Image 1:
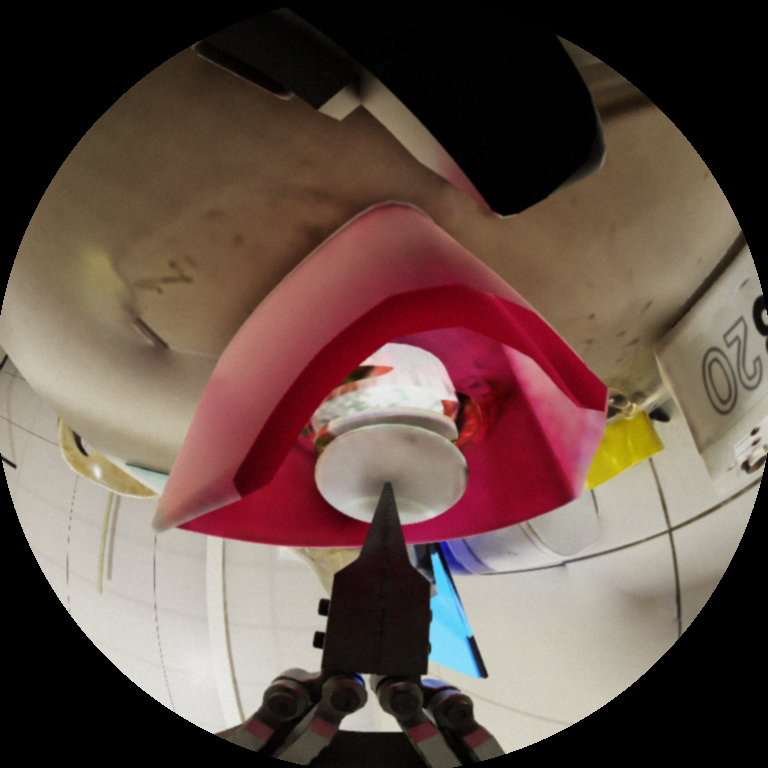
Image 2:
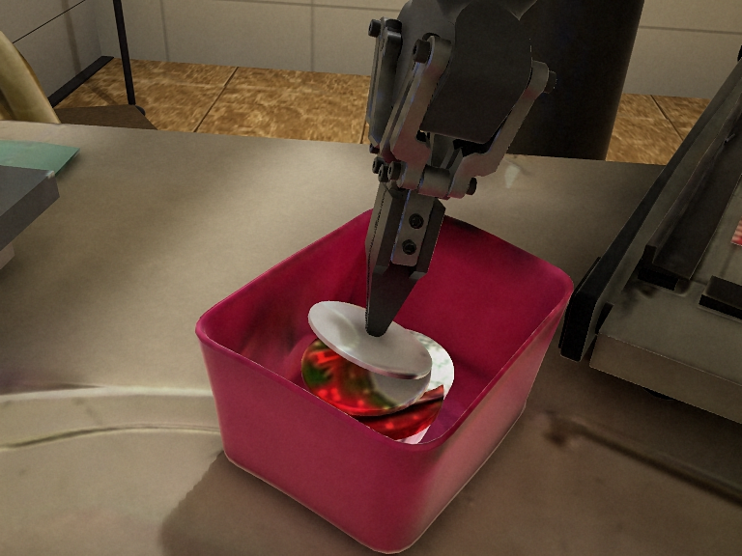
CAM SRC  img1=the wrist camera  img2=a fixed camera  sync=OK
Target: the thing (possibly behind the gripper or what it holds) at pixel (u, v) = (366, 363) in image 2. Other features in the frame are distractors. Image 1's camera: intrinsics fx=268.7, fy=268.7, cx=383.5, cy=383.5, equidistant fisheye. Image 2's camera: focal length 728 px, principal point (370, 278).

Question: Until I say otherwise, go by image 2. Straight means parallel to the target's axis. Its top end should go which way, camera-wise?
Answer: Toward the camera.
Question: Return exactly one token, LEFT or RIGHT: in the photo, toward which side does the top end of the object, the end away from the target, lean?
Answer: RIGHT
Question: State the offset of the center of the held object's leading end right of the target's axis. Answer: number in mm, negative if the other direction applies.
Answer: 0.8
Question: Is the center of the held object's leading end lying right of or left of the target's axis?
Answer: right
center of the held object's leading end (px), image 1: (391, 482)
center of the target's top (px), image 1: (386, 450)
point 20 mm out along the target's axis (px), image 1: (392, 504)
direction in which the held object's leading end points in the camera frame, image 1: [0.04, -0.50, 0.87]
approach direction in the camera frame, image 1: [-0.09, -0.81, 0.58]
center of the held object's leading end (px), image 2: (369, 340)
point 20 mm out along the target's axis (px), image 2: (368, 324)
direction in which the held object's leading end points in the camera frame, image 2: [-0.41, 0.86, 0.31]
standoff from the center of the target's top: 12.2 mm
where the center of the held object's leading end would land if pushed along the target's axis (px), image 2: (368, 364)
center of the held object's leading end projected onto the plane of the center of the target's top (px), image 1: (388, 450)
